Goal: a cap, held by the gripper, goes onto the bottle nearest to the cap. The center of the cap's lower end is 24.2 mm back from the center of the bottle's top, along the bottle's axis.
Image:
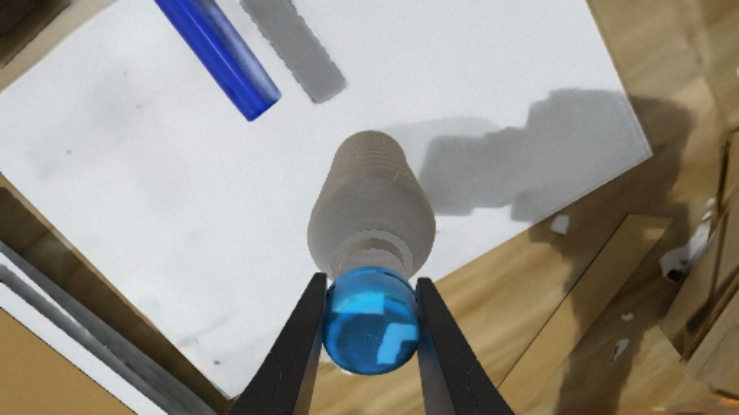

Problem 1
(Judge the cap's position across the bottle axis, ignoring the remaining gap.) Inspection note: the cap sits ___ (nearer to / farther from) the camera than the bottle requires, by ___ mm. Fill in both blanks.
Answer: Nearer to, 2.6 mm

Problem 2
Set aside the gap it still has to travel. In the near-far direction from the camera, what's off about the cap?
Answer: It's too near the camera.

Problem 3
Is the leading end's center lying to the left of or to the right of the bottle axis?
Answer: left
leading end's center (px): (370, 307)
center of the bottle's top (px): (372, 278)
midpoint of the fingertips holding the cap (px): (365, 283)
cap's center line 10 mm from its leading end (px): (371, 325)
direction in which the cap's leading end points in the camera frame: [-0.04, -0.36, 0.93]
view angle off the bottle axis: 29°
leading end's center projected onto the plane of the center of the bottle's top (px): (367, 273)
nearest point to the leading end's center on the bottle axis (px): (375, 313)
